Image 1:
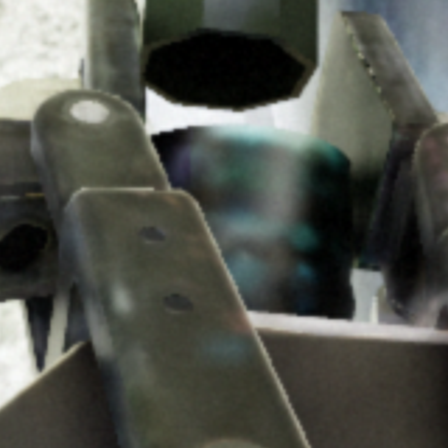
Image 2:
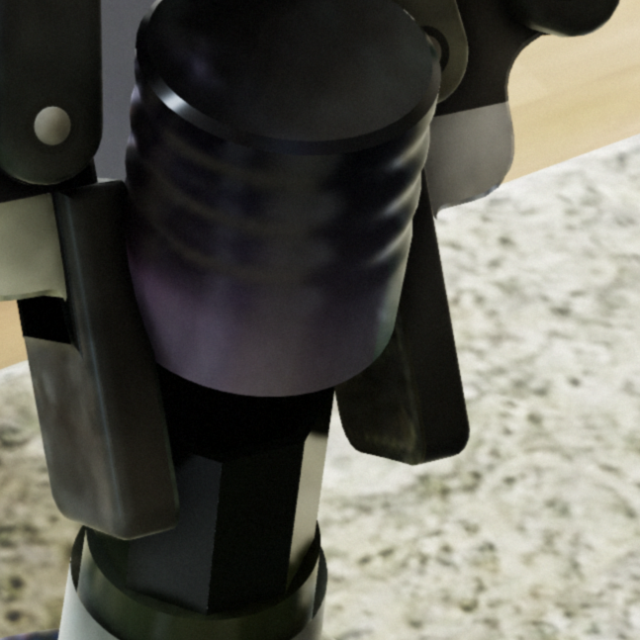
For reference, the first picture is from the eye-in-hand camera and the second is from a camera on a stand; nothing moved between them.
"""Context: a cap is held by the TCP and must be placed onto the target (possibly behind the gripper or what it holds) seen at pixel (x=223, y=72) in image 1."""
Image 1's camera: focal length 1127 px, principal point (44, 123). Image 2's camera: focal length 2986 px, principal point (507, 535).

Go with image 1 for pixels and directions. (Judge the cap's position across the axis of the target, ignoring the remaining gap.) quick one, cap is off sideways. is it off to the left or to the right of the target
to the right

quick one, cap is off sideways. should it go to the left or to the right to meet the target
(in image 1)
to the left

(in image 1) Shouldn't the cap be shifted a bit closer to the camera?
Yes
